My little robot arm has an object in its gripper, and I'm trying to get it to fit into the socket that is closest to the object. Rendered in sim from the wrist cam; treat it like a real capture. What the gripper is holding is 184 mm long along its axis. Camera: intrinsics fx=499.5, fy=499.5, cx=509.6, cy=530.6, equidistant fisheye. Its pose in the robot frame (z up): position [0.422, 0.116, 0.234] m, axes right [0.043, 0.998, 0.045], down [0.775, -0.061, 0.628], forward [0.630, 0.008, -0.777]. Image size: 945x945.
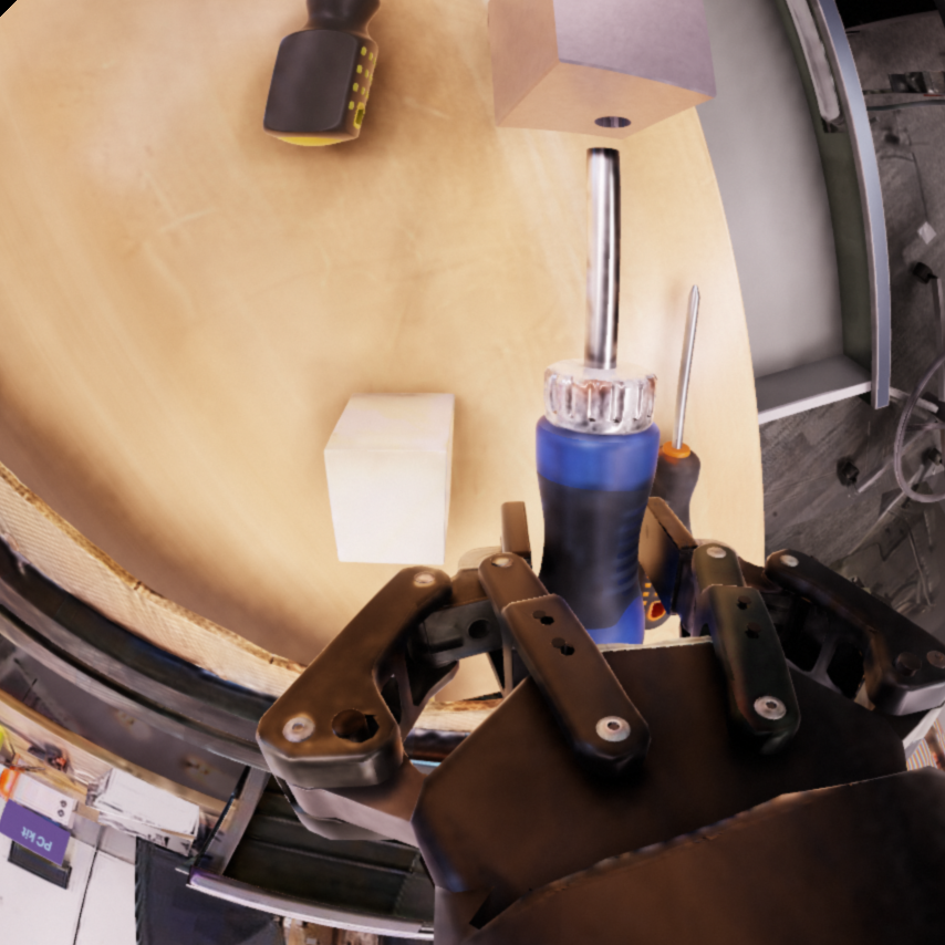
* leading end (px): x=602, y=150
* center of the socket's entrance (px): x=612, y=122
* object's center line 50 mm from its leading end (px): x=600, y=342
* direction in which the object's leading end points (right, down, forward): [-0.02, -0.87, -0.50]
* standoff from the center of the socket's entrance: 8.8 mm
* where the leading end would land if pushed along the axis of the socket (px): x=600, y=119
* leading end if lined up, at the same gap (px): x=615, y=153
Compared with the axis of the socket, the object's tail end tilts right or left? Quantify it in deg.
left, 3 deg
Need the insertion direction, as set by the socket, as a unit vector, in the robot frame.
[-0.98, 0.00, -0.22]
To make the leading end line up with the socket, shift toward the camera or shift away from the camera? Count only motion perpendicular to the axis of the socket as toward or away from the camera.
away
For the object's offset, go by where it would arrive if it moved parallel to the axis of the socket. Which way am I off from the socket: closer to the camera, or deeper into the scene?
Closer to the camera.
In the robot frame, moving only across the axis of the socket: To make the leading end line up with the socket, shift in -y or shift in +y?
+y
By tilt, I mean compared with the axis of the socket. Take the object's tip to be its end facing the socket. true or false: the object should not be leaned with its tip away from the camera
false
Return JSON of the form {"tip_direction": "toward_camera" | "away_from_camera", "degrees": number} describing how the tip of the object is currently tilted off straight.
{"tip_direction": "toward_camera", "degrees": 3}
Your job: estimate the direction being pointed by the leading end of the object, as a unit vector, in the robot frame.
[-0.99, 0.03, -0.16]
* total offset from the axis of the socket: 3.7 mm
